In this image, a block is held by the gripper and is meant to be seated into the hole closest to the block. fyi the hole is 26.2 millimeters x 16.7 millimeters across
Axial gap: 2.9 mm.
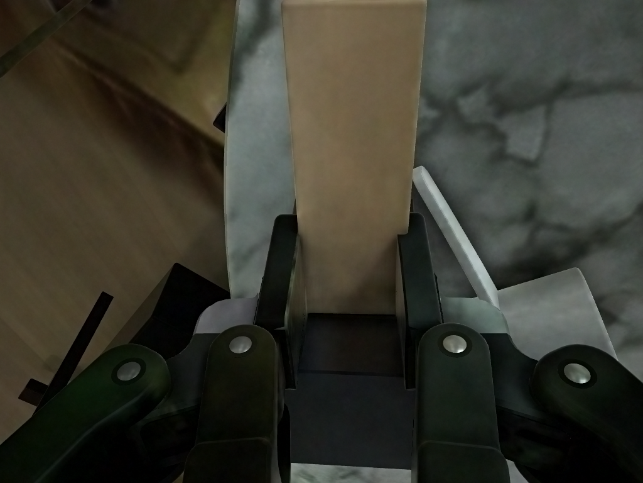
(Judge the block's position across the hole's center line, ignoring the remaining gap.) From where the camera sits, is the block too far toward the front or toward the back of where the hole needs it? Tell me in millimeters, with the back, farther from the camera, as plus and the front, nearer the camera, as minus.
-4 mm
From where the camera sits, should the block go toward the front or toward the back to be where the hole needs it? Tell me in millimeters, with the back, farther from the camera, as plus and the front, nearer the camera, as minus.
+4 mm
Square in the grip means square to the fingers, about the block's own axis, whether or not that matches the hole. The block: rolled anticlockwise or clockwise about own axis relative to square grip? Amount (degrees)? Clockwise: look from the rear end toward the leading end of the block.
0.0°
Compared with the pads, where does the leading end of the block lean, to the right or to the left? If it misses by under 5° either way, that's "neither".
neither
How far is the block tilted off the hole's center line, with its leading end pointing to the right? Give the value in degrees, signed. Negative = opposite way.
+0.1
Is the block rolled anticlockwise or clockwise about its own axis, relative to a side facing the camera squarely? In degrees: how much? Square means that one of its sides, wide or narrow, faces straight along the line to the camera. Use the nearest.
0.6° clockwise
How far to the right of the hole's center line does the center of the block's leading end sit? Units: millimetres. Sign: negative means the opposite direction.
0
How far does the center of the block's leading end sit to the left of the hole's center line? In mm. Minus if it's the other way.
0
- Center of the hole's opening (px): [351, 292]
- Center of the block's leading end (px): [352, 294]
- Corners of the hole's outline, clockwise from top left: [306, 270], [398, 273], [400, 316], [300, 313]
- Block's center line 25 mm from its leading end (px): [353, 217]
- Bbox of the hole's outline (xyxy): [300, 270, 400, 316]
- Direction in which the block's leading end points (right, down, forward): [0.03, 0.78, 0.63]
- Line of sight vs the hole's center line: 45.8°
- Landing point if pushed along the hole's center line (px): [352, 302]
